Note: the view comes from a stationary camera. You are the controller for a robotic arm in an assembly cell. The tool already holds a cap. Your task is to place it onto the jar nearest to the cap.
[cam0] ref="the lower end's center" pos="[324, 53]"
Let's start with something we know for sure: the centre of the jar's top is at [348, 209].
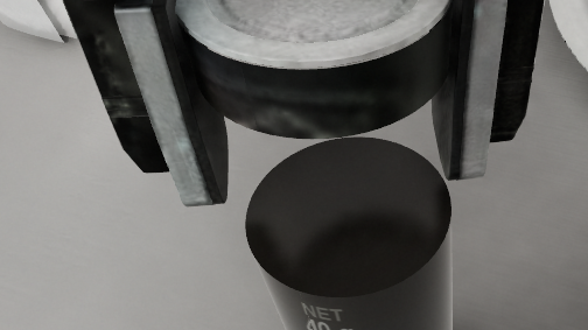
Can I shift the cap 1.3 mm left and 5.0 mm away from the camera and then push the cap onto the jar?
Not yet. That move goes the wrong way. Swing the cap's upper end 3.2° left and 2.5° towards the camera, pivoting on its lower end. Move the cap 1.3 mm left and 5.0 mm towards the camera. Then slide it straight on.
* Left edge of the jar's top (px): [244, 230]
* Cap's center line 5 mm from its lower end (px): [321, 26]
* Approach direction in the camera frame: [0.03, 0.58, 0.81]
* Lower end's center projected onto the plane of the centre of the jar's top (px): [351, 189]
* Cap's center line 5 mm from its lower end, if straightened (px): [319, 27]
